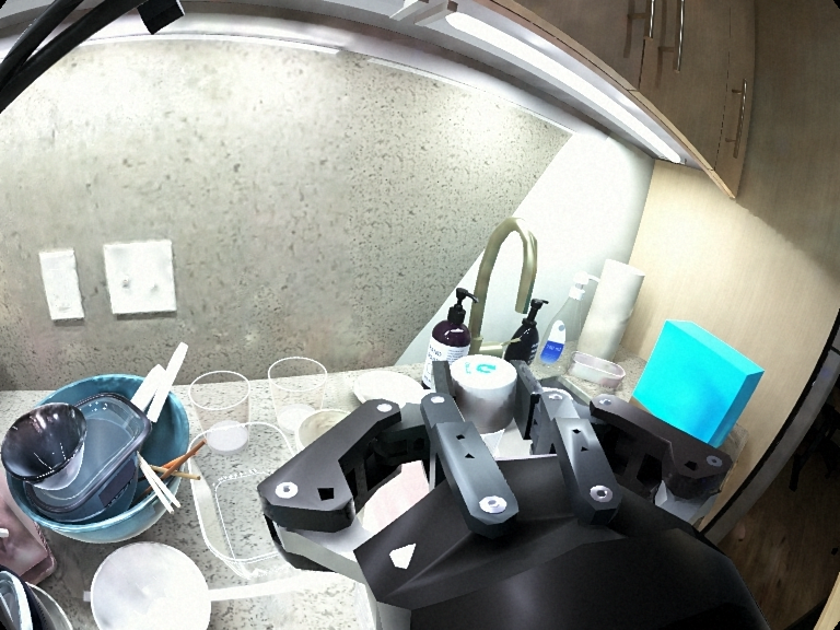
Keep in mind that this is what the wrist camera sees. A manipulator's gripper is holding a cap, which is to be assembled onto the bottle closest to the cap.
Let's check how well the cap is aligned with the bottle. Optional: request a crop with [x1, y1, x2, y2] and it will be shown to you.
[440, 360, 550, 470]
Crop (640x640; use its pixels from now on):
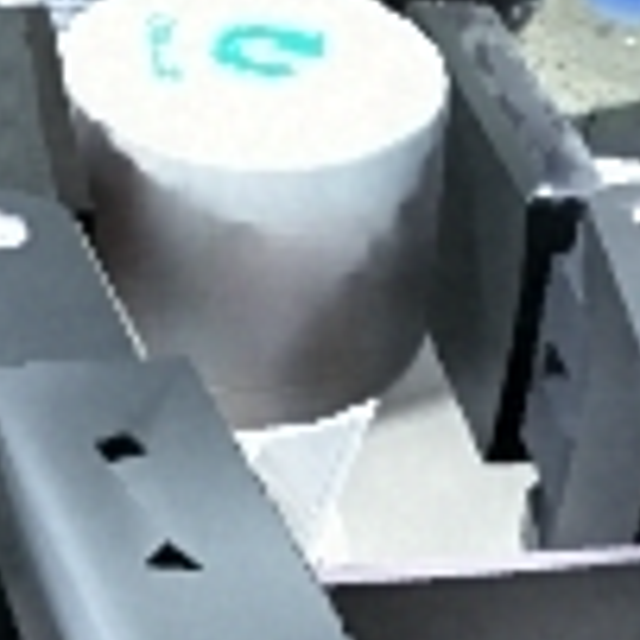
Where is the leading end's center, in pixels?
(226, 306)
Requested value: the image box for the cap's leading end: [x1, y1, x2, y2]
[23, 197, 424, 434]
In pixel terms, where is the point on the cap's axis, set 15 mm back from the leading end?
(245, 150)
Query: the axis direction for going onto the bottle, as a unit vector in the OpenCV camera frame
[-0.17, 0.90, 0.39]
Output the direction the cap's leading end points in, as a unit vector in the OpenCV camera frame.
[-0.02, 0.93, 0.36]
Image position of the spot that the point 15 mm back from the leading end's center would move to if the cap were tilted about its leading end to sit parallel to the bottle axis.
(276, 157)
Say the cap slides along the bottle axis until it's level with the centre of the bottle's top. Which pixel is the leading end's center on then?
(215, 339)
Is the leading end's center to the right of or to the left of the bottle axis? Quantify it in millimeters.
Left, 2 mm
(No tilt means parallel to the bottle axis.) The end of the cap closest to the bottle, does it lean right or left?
It leans right.
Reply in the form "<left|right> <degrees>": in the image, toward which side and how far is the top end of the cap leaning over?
left 9
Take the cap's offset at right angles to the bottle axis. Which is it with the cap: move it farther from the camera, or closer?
Move it farther from the camera, 2 mm.
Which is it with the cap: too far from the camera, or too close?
Too close to the camera, 2 mm.
